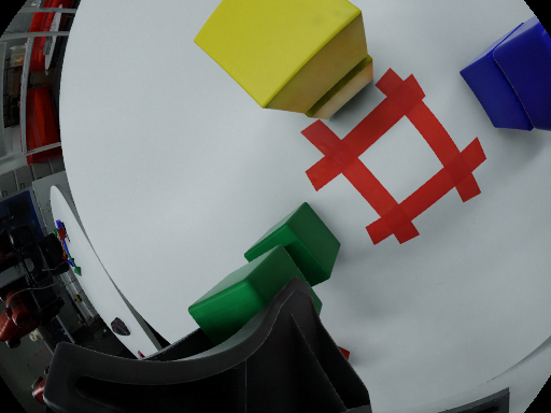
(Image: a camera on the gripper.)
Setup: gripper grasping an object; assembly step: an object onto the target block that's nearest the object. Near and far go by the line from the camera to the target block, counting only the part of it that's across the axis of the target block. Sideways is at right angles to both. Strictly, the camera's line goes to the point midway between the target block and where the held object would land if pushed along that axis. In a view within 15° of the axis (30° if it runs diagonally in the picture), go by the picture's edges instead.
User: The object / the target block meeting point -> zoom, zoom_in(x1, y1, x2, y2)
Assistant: zoom_in(190, 160, 370, 340)
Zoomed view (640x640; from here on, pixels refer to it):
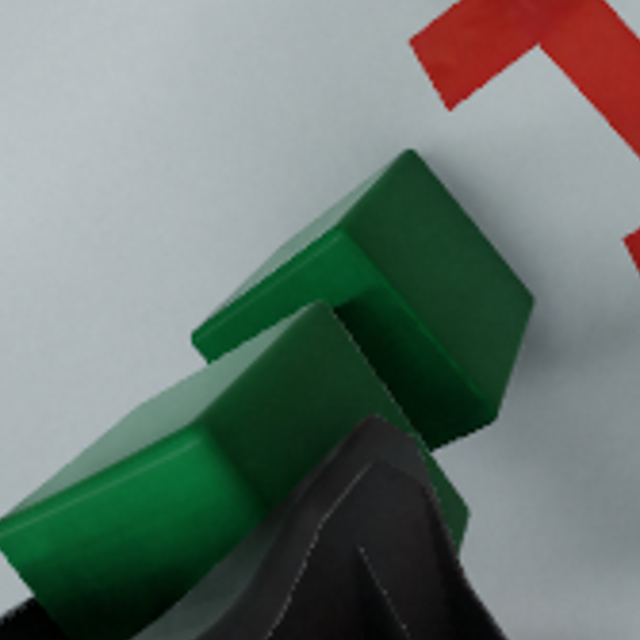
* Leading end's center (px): [297, 460]
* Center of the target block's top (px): [330, 383]
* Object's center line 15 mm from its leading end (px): [267, 501]
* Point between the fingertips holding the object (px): [264, 486]
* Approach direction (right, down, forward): [0.41, -0.34, 0.85]
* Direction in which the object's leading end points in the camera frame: [0.34, -0.17, 0.93]
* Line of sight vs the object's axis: 37°
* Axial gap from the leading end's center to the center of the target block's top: 17.5 mm
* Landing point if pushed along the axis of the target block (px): [332, 407]
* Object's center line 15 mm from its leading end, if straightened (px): [262, 511]
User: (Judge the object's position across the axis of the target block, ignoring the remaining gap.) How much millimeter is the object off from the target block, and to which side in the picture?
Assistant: 3.2 mm to the right
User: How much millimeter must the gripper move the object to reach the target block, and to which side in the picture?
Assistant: 3.2 mm to the left
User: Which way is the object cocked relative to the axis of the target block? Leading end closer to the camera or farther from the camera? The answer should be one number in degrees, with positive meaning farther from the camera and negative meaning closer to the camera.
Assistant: 12
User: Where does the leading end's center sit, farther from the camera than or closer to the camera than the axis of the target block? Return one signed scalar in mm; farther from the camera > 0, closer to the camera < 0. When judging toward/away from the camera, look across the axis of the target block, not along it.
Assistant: 5.5
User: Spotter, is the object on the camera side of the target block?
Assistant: No
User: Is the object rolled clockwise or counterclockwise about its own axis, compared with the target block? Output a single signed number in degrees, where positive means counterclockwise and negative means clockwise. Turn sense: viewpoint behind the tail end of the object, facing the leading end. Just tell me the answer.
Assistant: -4
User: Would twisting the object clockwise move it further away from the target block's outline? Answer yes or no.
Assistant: Yes
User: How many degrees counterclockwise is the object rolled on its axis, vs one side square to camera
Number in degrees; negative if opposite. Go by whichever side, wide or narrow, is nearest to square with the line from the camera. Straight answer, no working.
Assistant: -24
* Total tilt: 12°
